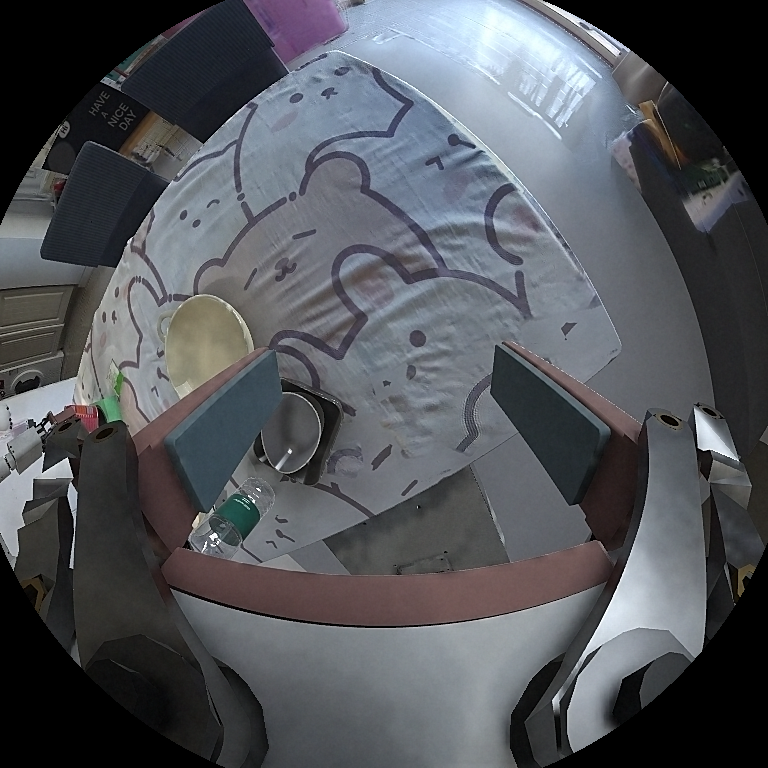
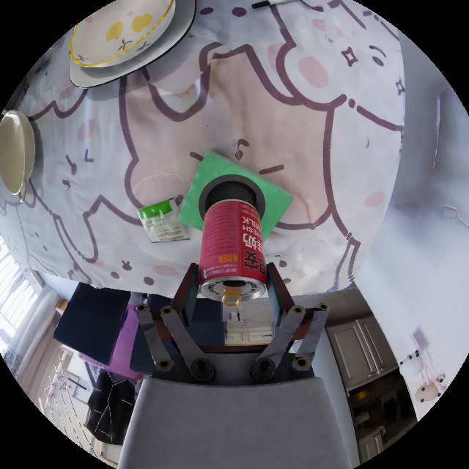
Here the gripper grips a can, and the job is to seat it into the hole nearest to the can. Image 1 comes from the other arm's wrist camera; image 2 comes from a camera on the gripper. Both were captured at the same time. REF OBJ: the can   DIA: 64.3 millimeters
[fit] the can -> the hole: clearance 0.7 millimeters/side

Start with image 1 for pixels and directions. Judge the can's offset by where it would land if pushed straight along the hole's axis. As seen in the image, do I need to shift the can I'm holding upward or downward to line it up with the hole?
downward
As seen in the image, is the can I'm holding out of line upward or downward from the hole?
upward
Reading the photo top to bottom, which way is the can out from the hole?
Toward the top
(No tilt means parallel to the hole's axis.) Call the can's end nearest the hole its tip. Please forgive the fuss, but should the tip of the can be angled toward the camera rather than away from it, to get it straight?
No
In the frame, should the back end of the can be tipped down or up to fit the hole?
down
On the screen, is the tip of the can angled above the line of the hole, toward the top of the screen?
No
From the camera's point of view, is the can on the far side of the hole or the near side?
The far side
